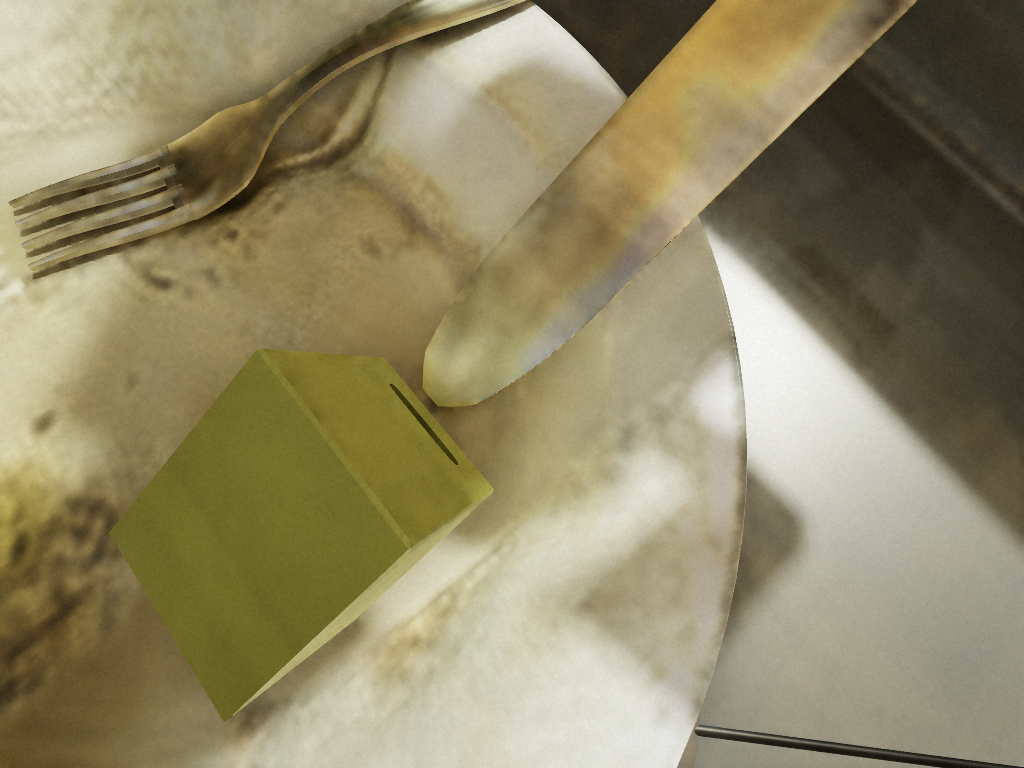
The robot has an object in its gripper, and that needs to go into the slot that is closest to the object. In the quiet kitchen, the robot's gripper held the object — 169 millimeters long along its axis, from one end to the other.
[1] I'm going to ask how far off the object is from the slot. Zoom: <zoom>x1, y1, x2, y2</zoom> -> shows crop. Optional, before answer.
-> <zoom>260, 50, 830, 620</zoom>
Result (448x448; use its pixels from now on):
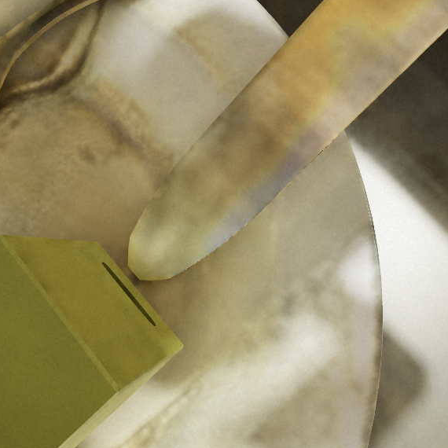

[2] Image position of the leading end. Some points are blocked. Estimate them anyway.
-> x=133, y=272

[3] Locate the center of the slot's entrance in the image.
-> x=128, y=293

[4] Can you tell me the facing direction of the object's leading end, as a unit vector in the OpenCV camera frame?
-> [-0.70, 0.67, 0.25]

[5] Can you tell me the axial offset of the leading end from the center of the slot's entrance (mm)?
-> 7.0 mm

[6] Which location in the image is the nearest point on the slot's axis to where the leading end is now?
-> x=149, y=271

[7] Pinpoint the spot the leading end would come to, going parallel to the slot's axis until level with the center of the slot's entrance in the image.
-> x=111, y=295

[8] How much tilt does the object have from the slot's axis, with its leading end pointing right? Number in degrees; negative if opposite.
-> -1

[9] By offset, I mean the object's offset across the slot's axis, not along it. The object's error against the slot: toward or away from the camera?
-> Toward

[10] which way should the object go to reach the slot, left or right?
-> right

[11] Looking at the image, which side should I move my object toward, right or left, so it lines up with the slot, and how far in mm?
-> Right, 2.2 mm

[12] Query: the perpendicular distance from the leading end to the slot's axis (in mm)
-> 7.0 mm
